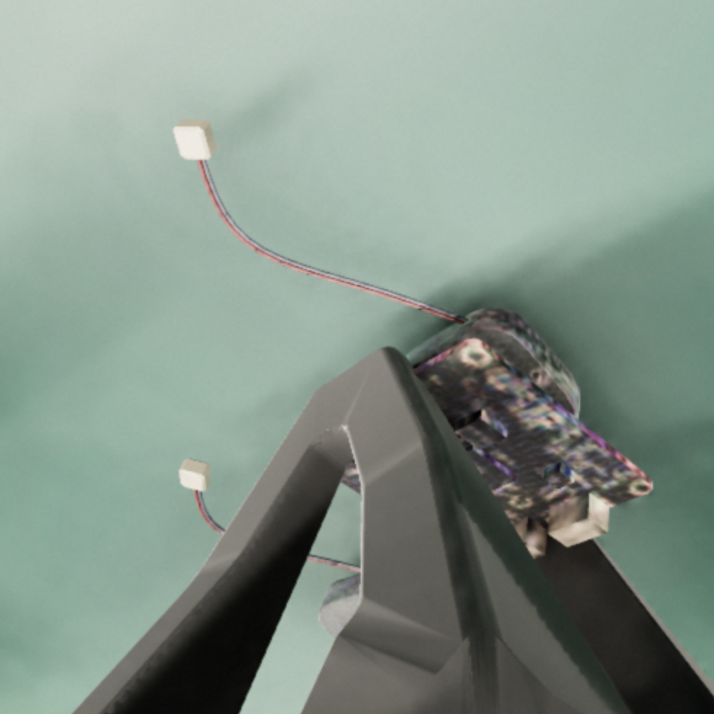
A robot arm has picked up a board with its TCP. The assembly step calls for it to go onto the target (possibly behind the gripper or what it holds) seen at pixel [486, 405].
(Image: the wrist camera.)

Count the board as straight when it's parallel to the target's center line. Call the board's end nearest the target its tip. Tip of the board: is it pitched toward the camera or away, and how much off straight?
Toward, 12.3°
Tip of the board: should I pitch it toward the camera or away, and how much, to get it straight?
Away, 12.3°
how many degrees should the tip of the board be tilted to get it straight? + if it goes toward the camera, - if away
-12.3°
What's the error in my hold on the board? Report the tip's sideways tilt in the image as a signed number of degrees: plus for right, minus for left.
-4.7°
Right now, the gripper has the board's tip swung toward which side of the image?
Left
